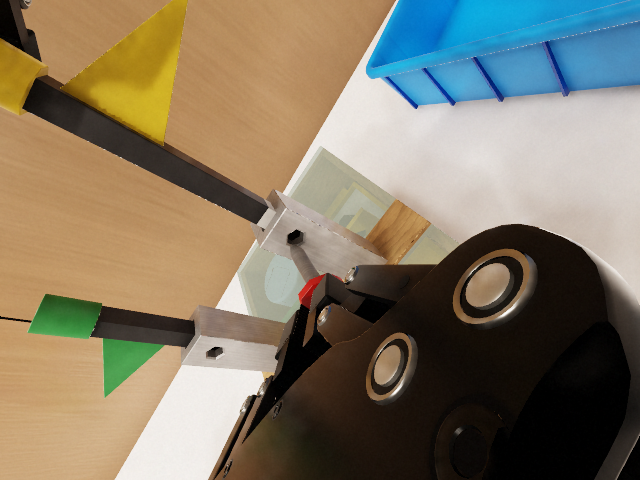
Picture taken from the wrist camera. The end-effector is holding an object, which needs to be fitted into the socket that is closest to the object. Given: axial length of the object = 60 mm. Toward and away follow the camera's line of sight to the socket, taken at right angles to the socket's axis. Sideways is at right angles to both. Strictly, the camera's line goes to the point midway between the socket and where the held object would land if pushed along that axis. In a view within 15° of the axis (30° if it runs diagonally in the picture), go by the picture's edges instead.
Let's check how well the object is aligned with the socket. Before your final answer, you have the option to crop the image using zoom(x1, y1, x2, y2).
zoom(250, 210, 350, 310)
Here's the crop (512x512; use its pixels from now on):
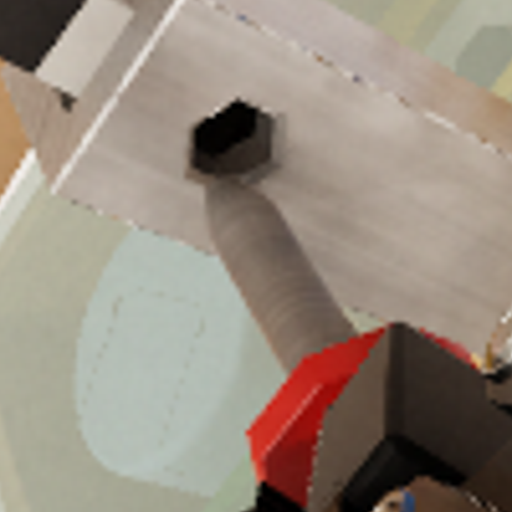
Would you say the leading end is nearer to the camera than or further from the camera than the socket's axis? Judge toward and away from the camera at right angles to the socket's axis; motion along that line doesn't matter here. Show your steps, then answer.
Leading end at (222, 189), socket at (236, 147)
Gap along the axis ≈ 1.9 mm
Pushed straight in, it lands at (215, 177)
Its miss has a component of 15.4 px further from the camera
Scale that way ≈ 9.6 px/mm
Offset = 15.4 / 9.6 = 1.6 mm
=> further
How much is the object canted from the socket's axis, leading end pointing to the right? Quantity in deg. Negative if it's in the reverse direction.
0
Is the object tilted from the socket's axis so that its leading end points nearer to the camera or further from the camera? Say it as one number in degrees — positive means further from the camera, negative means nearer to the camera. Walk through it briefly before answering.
Leading end at (222, 189)
20 mm back along its center line: (319, 349)
If it were straight, that would be at (311, 340)
The difference has a component of 12.1 px further from the camera
At about 9.81 px/mm, that's 12.1 / 9.81 = 1.2 mm
Its tail end leans asin(1.2 / 20) = 3° that way, so its leading end points nearer to the camera
=> -3
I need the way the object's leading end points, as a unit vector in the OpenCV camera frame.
[-0.41, -0.56, 0.72]
